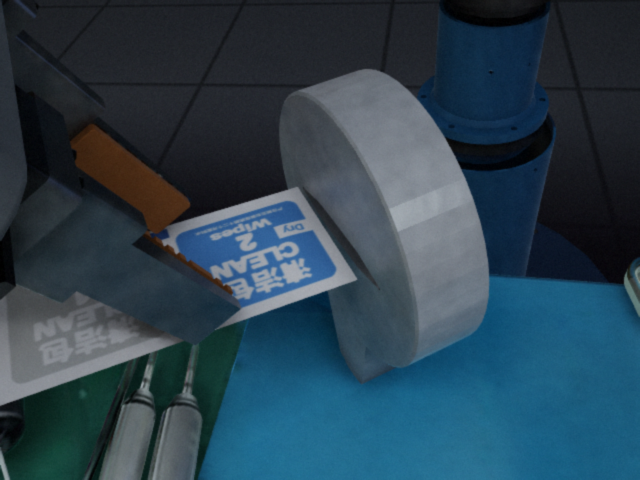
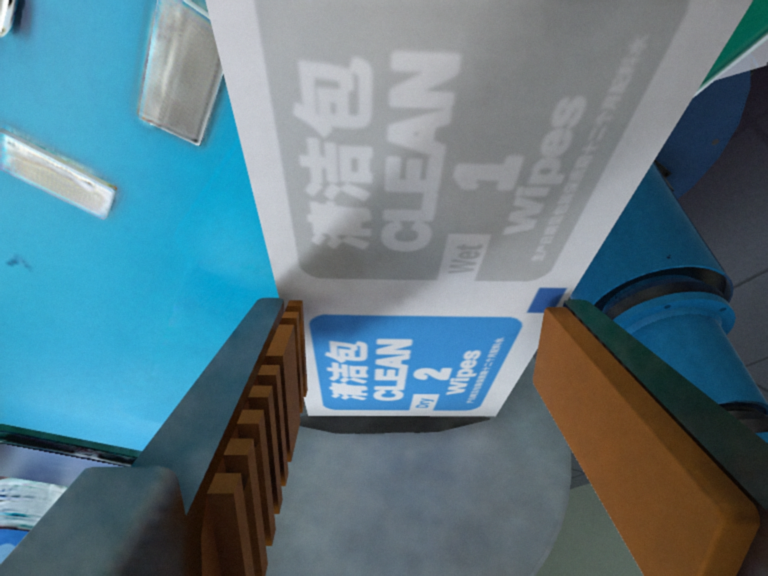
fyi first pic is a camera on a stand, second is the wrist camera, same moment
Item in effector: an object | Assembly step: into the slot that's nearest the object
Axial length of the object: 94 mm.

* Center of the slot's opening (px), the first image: (338, 234)
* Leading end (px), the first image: (325, 229)
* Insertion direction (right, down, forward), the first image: [0.89, -0.37, 0.26]
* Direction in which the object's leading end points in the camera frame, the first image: [0.92, -0.30, 0.26]
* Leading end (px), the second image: (402, 415)
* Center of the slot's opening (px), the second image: (387, 419)
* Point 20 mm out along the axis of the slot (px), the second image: (386, 379)
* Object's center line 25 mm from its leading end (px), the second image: (411, 366)
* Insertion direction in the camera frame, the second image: [0.01, 0.65, 0.76]
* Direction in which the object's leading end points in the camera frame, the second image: [-0.04, 0.61, 0.79]
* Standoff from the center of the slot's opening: 2.5 mm
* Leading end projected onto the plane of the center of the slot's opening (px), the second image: (402, 419)
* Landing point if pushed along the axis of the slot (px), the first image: (332, 226)

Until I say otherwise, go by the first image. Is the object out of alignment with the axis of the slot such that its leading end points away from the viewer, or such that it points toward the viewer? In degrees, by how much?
0 degrees

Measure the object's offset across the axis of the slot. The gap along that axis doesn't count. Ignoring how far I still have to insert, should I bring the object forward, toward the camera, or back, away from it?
I should bring it forward.

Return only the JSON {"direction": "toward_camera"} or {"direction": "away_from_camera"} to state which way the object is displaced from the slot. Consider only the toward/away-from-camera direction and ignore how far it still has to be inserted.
{"direction": "away_from_camera"}

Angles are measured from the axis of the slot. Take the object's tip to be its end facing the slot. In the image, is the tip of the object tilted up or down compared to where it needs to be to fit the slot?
down

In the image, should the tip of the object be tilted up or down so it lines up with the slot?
up
